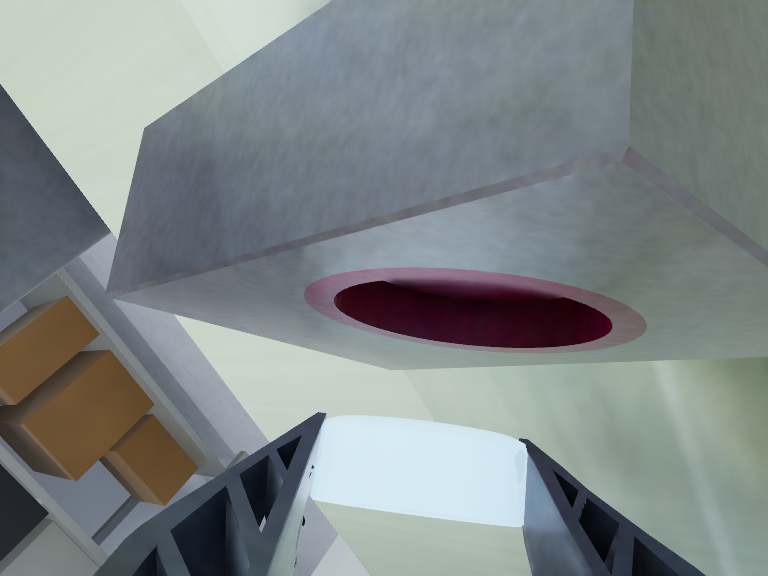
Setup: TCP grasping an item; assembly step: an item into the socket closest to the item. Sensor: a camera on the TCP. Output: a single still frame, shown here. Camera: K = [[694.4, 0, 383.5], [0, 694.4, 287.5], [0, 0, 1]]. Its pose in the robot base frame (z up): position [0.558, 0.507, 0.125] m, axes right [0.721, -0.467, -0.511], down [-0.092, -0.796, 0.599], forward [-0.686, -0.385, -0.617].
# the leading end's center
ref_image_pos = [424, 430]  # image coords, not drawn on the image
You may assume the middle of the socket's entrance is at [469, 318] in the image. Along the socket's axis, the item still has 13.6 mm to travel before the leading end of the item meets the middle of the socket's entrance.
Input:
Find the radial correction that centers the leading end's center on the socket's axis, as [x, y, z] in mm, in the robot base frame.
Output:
[17.5, 10.9, 8.3]
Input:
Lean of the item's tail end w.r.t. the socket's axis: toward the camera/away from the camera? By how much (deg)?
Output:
Toward, 1 degree
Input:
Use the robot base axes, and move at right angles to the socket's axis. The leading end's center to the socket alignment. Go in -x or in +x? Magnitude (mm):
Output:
+x, 17.5 mm
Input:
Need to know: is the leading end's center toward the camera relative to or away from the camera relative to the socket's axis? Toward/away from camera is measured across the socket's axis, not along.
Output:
Away
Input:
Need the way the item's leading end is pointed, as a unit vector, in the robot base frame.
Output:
[-0.01, 0.59, -0.81]
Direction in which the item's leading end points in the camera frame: [0.12, -0.95, 0.28]
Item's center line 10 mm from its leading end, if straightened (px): [417, 495]
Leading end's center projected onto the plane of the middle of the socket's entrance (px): [433, 345]
